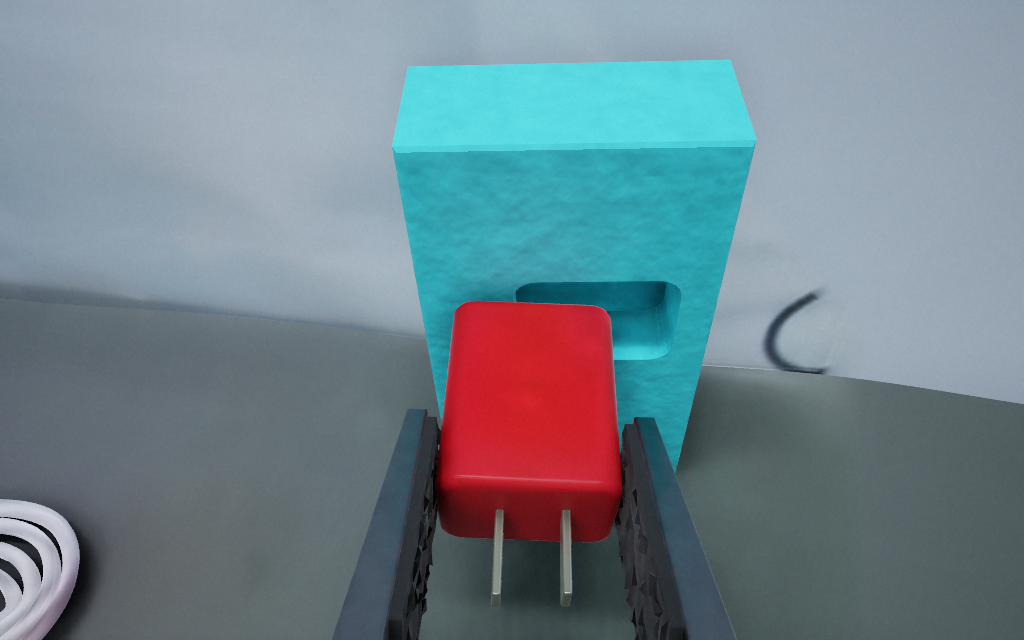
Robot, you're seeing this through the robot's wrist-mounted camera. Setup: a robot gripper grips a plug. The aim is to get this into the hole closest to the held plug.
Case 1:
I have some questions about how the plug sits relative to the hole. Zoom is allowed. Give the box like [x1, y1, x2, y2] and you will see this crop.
[290, 200, 730, 640]
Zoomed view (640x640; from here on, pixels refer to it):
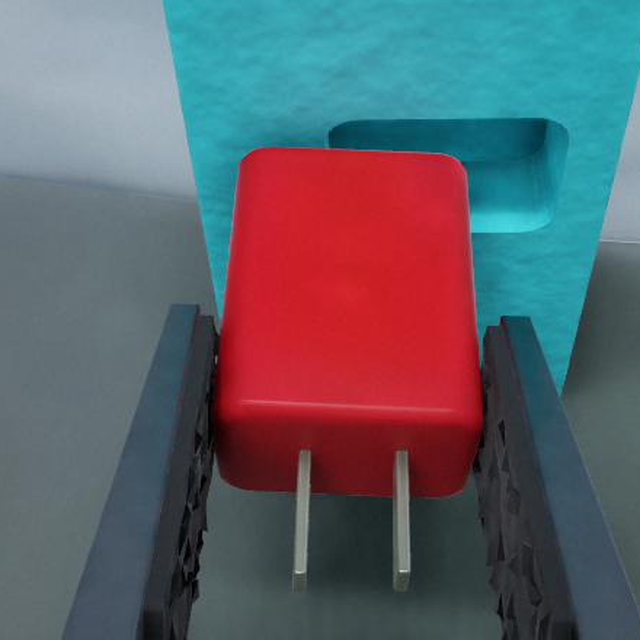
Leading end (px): (350, 196)
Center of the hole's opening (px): (443, 179)
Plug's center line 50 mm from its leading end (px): (344, 484)
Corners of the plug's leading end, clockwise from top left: (238, 140), (468, 149), (451, 247), (243, 239)
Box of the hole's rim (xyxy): [322, 117, 574, 233]
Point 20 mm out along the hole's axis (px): (451, 278)
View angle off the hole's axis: 49°
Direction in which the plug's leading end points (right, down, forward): [0.03, -0.76, 0.65]
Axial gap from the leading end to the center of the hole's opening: 2 mm
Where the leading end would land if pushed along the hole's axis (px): (350, 187)
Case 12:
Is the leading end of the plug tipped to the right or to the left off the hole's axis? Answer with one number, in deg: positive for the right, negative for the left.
1
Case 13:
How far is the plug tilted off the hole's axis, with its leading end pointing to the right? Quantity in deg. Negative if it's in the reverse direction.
1
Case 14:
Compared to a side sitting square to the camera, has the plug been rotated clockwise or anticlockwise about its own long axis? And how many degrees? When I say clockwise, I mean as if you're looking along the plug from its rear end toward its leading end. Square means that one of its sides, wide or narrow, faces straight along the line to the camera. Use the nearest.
Clockwise, 1°
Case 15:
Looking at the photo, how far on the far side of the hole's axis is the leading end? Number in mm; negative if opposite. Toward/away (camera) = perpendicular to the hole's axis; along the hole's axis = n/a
1
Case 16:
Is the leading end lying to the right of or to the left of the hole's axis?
Left
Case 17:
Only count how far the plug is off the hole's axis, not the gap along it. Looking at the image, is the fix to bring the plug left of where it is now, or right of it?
The fix is to bring it right.
